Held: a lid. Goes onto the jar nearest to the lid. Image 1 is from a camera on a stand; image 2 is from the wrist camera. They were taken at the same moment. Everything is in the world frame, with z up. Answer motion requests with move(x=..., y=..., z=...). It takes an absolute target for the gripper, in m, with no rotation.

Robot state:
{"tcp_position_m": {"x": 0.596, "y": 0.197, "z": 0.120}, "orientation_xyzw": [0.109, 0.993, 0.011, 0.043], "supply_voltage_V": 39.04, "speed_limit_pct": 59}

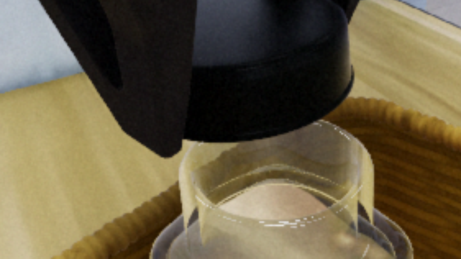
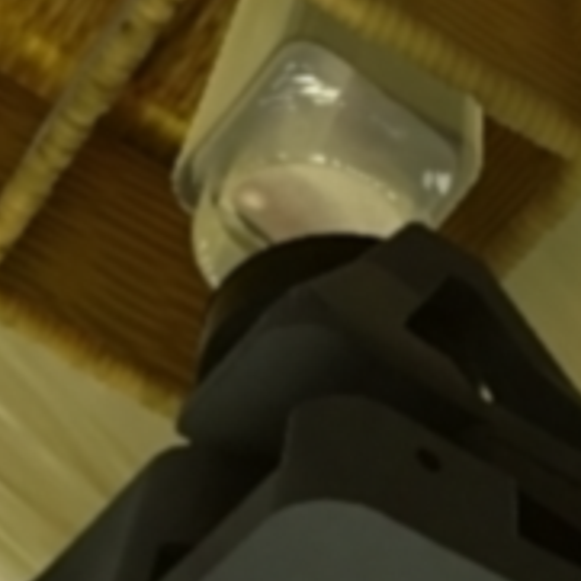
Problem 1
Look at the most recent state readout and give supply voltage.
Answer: 39.04 V

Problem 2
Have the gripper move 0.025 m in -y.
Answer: move(x=0.596, y=0.172, z=0.120)
